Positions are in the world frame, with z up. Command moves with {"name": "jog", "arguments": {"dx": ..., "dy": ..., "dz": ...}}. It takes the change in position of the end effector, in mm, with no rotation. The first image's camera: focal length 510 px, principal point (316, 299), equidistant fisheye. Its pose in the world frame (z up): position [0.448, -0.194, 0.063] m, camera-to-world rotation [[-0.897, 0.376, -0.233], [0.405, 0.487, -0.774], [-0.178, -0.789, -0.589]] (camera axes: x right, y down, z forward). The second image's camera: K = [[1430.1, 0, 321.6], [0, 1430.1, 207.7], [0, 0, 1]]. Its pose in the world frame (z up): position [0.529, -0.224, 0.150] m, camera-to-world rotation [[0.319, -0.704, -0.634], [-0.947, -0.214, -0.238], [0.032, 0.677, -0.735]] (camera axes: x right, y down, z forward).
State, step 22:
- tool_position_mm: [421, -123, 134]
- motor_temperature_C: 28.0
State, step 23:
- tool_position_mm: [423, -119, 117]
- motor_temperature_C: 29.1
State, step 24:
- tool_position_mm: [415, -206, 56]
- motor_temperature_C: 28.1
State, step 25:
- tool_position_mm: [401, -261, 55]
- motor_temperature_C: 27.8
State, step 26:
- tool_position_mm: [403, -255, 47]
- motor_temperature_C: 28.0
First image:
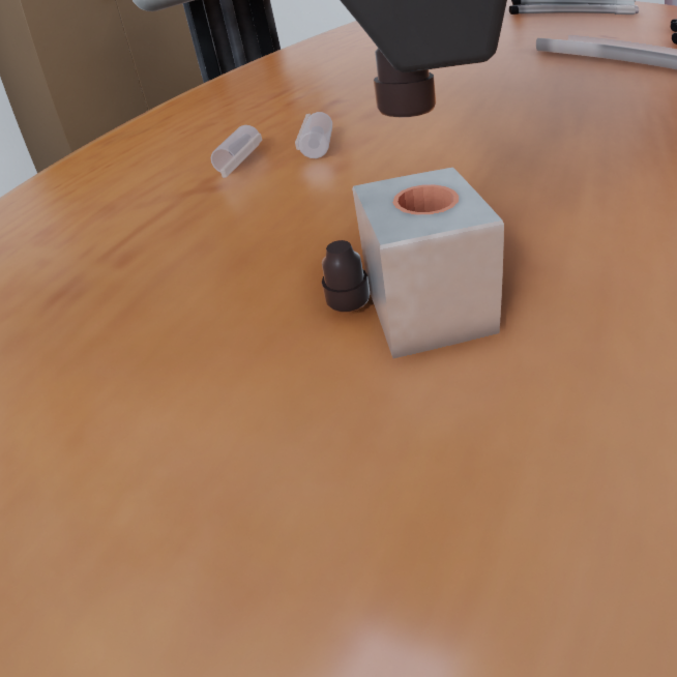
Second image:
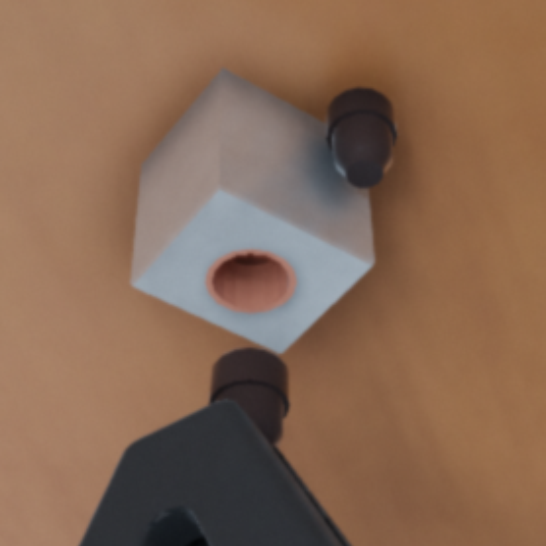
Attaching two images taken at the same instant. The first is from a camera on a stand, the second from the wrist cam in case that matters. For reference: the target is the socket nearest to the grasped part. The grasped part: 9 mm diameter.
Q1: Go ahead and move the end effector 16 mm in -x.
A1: {"name": "jog", "arguments": {"dx": -16, "dy": 0, "dz": 0}}
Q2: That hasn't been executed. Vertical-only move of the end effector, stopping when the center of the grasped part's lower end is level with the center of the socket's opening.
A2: {"name": "jog", "arguments": {"dx": 0, "dy": 0, "dz": -16}}
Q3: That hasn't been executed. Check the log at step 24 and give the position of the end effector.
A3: [415, -206, 56]
